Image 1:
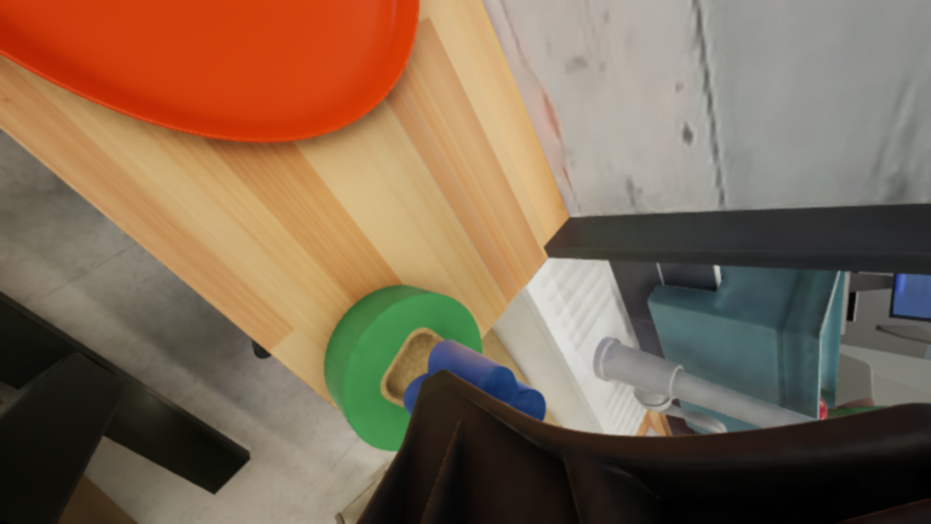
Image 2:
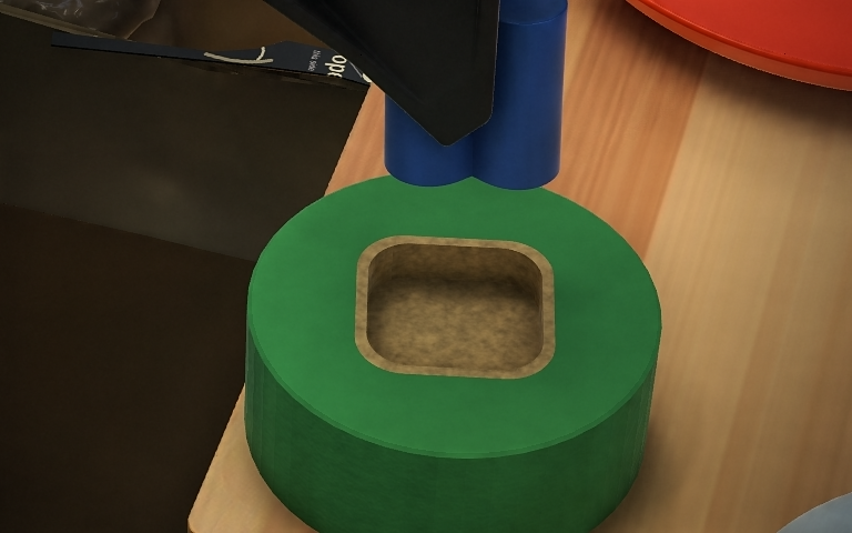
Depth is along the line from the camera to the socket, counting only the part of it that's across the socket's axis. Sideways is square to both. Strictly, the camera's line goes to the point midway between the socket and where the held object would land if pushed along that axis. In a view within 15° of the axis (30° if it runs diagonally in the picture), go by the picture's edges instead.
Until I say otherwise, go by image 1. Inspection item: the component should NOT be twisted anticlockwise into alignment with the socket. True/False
False
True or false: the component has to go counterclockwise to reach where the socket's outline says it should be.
True.
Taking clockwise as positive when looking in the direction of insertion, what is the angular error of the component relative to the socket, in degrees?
2°
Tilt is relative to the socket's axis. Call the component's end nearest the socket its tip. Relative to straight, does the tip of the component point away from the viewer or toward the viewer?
away
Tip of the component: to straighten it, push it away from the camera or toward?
Toward
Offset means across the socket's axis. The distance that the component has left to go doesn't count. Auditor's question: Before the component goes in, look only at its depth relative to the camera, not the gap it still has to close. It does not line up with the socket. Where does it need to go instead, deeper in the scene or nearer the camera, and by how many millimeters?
Deeper in the scene, 11.5 mm
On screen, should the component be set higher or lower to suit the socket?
lower
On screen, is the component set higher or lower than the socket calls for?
higher
